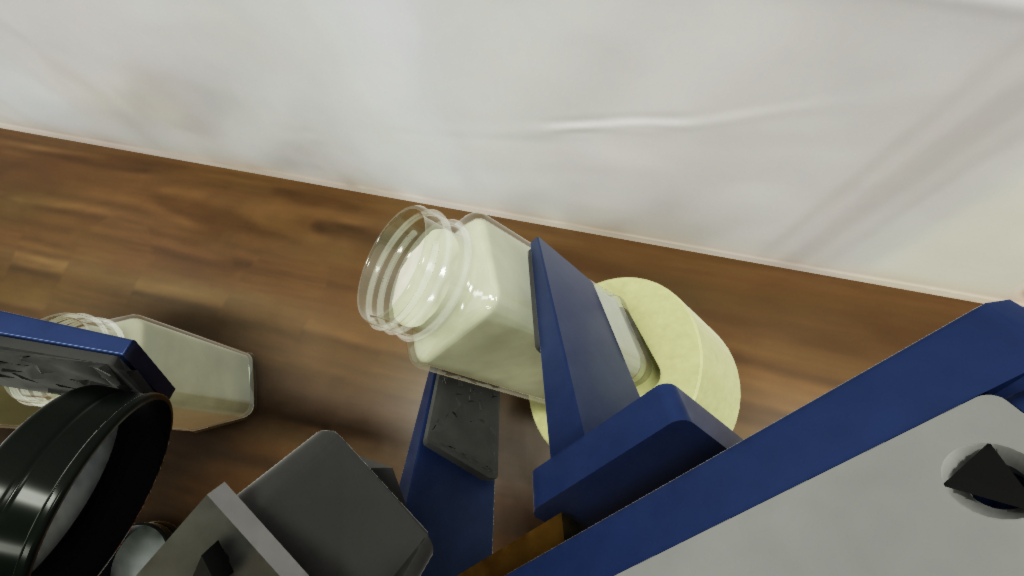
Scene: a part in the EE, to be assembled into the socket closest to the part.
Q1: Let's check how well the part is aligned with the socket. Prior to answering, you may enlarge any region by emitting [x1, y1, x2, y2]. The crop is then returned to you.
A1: [330, 0, 780, 450]
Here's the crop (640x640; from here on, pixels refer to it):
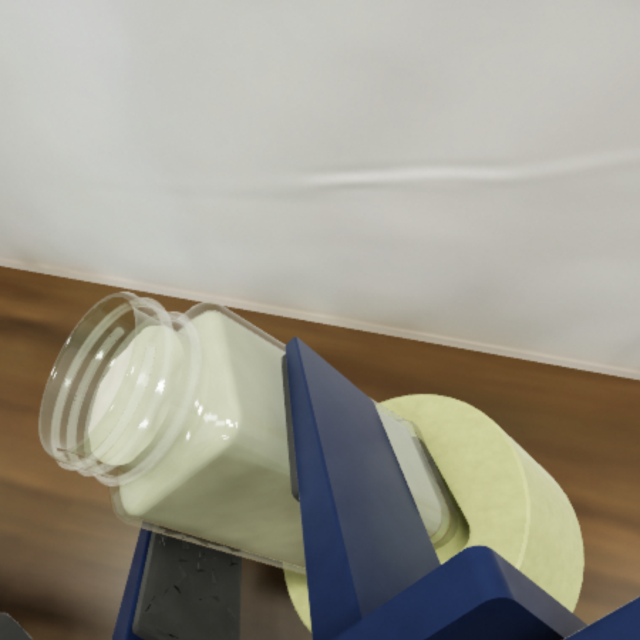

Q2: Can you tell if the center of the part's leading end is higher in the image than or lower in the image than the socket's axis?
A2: higher

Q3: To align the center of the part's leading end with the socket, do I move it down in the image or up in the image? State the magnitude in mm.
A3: 2.5 mm down

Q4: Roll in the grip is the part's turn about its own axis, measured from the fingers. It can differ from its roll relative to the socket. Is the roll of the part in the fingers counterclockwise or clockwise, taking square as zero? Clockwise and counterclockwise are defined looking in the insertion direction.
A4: clockwise

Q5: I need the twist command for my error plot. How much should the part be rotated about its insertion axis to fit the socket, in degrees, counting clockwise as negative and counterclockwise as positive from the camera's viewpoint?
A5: 5°

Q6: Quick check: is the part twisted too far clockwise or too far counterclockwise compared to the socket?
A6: clockwise

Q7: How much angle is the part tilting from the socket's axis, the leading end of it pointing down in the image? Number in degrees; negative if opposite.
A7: -4

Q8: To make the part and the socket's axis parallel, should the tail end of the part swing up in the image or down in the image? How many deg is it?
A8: 4 deg up
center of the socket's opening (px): (387, 518)
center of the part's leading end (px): (379, 504)
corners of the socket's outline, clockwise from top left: (316, 501), (416, 428), (478, 540), (356, 615)
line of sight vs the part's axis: 38 deg
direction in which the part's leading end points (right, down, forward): [0.70, 0.35, 0.62]
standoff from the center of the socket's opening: 6.9 mm
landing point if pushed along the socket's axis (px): (392, 511)
